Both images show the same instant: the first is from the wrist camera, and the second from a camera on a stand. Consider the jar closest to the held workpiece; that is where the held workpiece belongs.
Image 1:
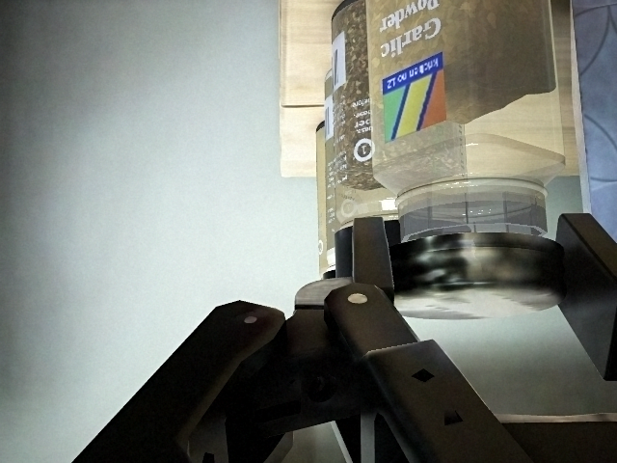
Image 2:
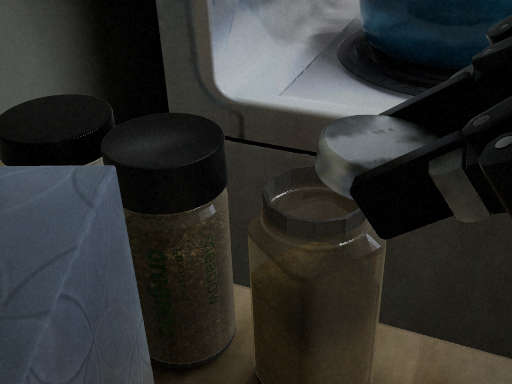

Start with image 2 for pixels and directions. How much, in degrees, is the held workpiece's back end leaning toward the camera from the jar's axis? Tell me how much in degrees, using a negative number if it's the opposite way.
0
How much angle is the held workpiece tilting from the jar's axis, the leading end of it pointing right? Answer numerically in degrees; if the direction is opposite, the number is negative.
-5
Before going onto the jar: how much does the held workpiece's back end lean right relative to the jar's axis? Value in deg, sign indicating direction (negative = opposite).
5
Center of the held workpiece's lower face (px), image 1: (466, 257)
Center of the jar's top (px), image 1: (471, 237)
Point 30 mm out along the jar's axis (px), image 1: (478, 351)
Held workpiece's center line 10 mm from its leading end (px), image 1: (469, 298)
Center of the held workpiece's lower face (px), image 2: (378, 171)
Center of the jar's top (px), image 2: (316, 191)
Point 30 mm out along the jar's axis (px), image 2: (319, 113)
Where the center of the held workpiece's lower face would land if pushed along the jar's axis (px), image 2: (376, 191)
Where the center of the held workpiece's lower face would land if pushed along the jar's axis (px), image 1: (464, 222)
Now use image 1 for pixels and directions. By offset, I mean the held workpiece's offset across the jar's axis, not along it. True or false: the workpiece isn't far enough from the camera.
True
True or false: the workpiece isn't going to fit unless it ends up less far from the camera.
False
